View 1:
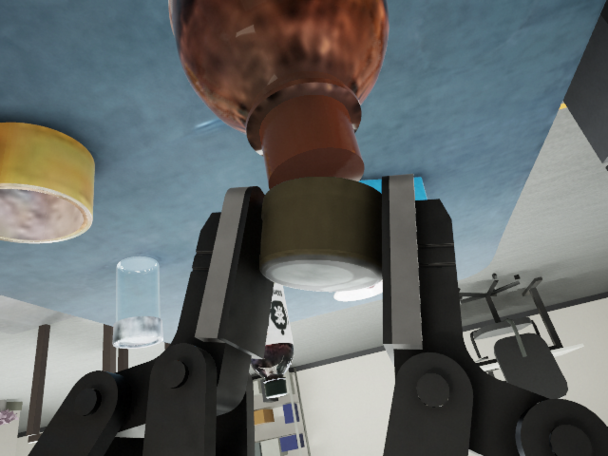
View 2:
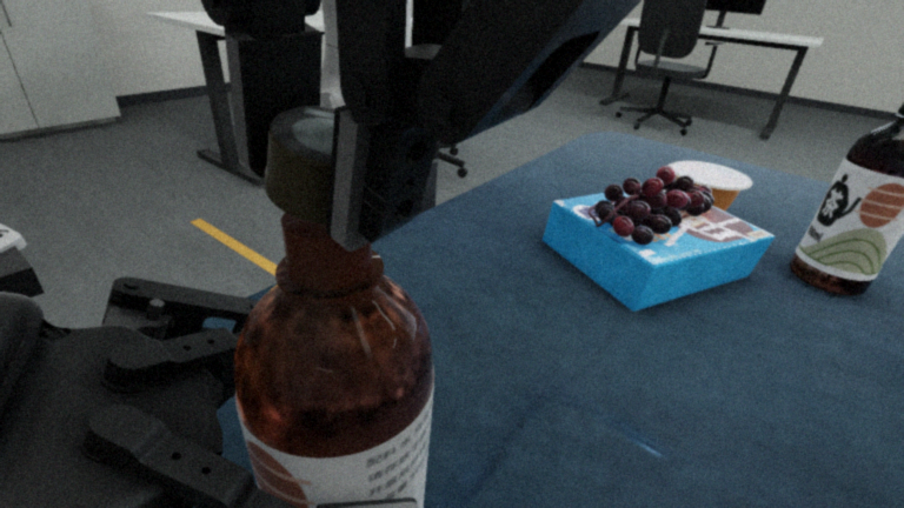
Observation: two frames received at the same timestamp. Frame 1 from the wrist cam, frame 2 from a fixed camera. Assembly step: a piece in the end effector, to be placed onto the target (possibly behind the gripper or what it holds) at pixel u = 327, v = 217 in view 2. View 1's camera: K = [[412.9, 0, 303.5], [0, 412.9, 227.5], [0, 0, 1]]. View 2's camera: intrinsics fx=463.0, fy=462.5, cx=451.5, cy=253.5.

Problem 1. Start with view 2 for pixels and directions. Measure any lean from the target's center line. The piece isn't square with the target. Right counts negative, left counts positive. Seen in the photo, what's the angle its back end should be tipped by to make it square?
9°
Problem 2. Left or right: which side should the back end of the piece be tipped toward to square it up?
Left
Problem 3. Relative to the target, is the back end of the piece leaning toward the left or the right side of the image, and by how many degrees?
Toward the right side, 9 degrees
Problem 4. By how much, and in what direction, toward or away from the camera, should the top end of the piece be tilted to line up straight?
12° away from the camera
